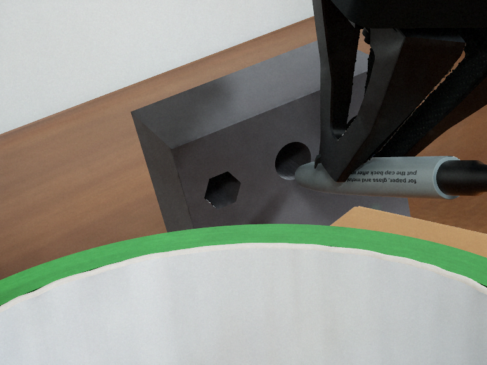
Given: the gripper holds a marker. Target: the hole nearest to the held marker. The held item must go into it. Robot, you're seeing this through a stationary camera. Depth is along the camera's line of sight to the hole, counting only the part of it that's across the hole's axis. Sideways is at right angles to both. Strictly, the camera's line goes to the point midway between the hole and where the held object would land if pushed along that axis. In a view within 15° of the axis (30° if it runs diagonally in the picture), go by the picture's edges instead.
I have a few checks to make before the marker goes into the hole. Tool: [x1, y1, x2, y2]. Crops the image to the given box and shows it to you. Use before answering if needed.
[230, 110, 380, 260]
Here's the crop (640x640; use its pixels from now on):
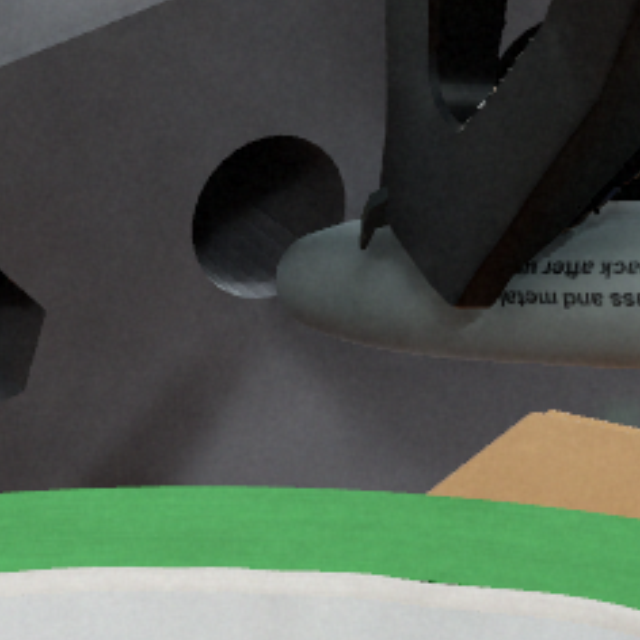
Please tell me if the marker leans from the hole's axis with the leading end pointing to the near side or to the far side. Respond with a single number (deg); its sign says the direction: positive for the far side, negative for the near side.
10
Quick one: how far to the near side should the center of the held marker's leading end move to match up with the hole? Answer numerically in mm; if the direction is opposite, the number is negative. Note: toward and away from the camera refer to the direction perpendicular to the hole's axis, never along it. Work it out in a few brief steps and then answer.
Leading end at [307, 281], hole at [269, 217]
Gap along the axis ≈ 4.0 mm
Pushed straight in, it lands at [285, 265]
Its miss has a component of 41.8 px to the far side
Scale that way ≈ 9.59 px/mm
Offset = 41.8 / 9.59 = 4.4 mm
=> 4.4
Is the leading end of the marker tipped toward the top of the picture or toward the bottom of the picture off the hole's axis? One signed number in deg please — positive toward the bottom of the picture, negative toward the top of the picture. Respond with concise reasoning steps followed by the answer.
Leading end at [307, 281]
50 mm back along its center line: [633, 284]
If it were straight, that would be at [612, 505]
The difference has a component of 191.4 px toward the top of the picture
At about 13.32 px/mm, that's 191.4 / 13.32 = 14.4 mm
Its rear end leans asin(14.4 / 50) = 17° that way, so its leading end points toward the bottom of the picture
=> 17
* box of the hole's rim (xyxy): [192, 135, 345, 297]
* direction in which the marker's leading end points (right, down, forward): [-0.43, -0.01, 0.90]
